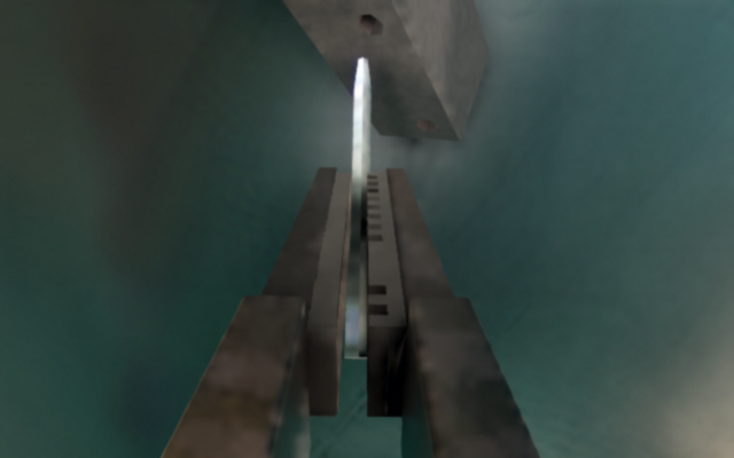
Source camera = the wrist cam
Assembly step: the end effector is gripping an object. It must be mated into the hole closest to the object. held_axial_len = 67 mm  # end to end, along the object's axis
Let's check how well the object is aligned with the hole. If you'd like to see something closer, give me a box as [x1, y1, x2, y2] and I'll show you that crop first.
[200, 0, 430, 230]
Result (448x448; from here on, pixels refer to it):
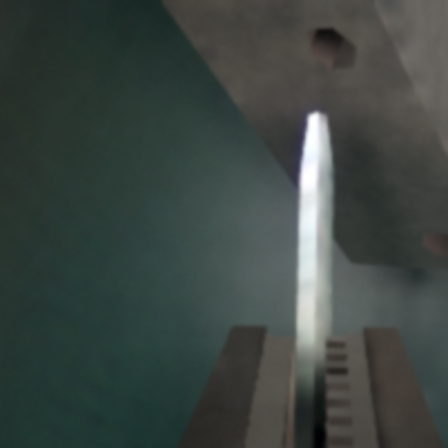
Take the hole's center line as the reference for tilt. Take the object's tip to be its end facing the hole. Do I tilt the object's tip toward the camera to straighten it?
Yes.
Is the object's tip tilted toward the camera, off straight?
No.
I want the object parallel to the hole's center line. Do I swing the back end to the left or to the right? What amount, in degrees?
Left, 18 deg
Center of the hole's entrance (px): [331, 49]
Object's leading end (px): [317, 118]
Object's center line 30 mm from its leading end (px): [313, 348]
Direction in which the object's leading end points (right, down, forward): [0.01, -0.95, 0.30]
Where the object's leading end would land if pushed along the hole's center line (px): [344, 54]
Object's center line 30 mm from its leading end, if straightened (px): [227, 337]
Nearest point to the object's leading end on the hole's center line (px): [304, 113]
